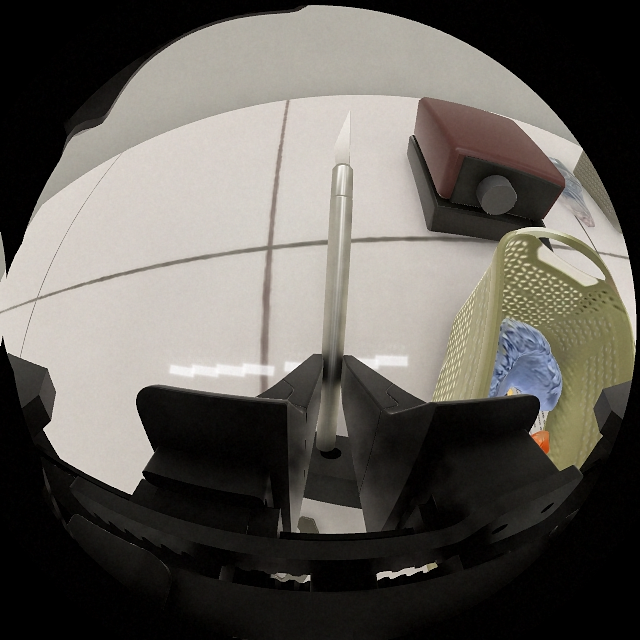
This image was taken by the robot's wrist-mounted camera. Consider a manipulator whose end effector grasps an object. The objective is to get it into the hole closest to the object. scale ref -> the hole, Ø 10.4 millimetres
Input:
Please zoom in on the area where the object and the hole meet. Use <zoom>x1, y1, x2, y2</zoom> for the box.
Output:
<zoom>270, 390, 370, 490</zoom>
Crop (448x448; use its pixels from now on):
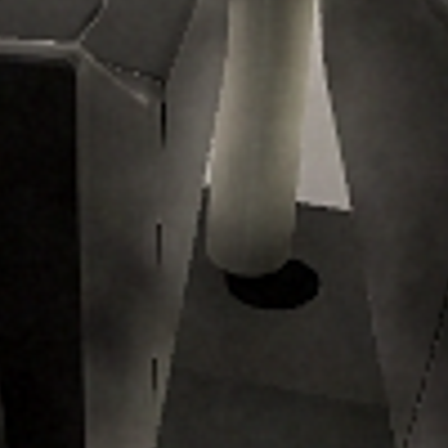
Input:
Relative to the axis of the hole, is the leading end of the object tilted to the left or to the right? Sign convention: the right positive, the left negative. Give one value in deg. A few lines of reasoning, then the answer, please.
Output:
Leading end at (247, 255)
20 mm back along its center line: (260, 105)
If it were straight, that would be at (261, 103)
The difference has a component of 1.1 px to the left
At about 9.69 px/mm, that's 1.1 / 9.69 = 0.1 mm
Its rear end leans asin(0.1 / 20) = 0° that way
So: 0
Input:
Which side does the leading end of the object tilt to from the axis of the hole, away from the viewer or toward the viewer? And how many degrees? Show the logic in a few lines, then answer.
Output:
Leading end at (247, 255)
20 mm back along its center line: (260, 105)
If it were straight, that would be at (261, 103)
The difference has a component of 2.0 px toward the viewer
At about 4.57 px/mm, that's 2.0 / 4.57 = 0.4 mm
Its rear end leans asin(0.4 / 20) = 1° that way, so its leading end points away from the viewer
So: 1 degree away
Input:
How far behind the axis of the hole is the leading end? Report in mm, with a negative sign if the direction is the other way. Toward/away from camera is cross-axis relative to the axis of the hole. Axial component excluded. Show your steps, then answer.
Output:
Leading end at (247, 255), hole at (272, 281)
Gap along the axis ≈ 1.4 mm
Pushed straight in, it lands at (246, 265)
Its miss has a component of 13.5 px away from the viewer
Scale that way ≈ 5.26 px/mm
Offset = 13.5 / 5.26 = 2.6 mm
So: 2.6
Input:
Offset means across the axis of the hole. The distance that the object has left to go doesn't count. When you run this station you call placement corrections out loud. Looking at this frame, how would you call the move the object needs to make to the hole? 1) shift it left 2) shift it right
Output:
2
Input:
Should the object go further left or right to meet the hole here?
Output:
right
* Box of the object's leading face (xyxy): [205, 231, 289, 281]
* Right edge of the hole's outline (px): (321, 285)
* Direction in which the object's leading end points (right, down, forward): [-0.05, 0.98, 0.16]
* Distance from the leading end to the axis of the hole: 3.9 mm
